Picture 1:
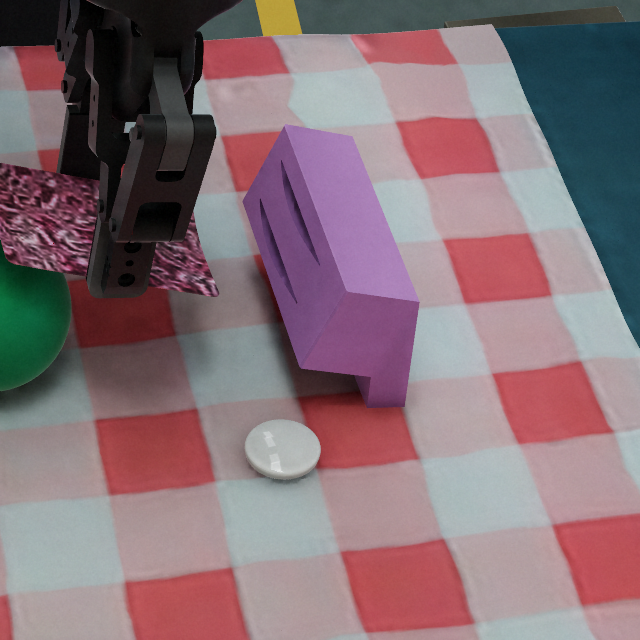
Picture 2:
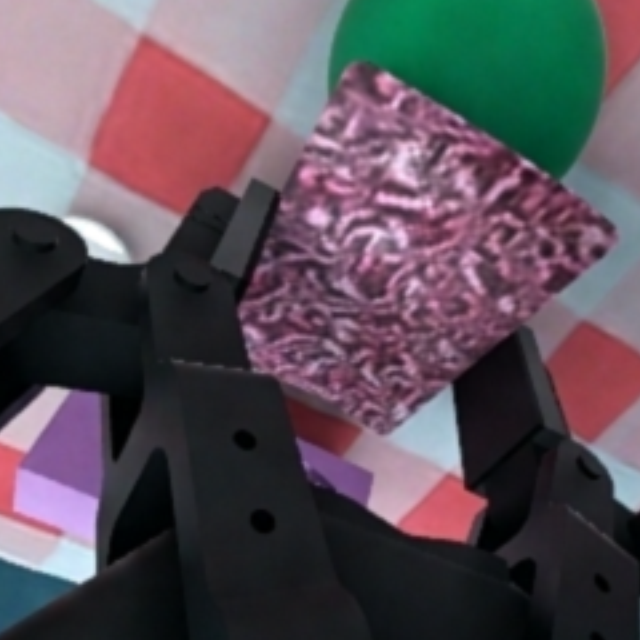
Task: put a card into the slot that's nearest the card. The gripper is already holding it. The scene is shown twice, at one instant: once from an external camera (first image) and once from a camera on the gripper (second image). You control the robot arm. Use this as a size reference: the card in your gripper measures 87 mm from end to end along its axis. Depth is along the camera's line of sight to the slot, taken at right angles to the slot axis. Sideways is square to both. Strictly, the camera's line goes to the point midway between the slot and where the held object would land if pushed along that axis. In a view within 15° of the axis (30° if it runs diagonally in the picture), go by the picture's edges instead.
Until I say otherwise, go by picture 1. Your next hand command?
Shift the card 2 mm toward the top of the picture and 3 mm nearer to the camera. Then slide it straight in.
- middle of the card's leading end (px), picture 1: (204, 249)
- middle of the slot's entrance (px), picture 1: (275, 254)
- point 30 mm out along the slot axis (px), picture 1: (207, 244)
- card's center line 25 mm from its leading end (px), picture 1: (145, 239)
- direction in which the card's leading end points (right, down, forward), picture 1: [0.87, 0.14, 0.47]
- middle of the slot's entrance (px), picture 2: (254, 444)
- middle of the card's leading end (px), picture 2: (297, 390)
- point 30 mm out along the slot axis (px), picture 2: (290, 397)
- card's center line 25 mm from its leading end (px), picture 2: (337, 342)
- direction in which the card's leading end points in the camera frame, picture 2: [-0.47, 0.51, 0.72]
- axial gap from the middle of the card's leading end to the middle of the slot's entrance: 29 mm
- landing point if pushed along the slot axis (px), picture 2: (261, 436)
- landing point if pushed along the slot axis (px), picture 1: (270, 259)
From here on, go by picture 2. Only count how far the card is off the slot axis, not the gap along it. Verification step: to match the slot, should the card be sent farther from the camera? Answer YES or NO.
NO
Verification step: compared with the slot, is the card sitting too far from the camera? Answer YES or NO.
YES
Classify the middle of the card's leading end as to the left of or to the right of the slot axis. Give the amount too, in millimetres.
0 mm
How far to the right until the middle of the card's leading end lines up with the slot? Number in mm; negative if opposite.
0
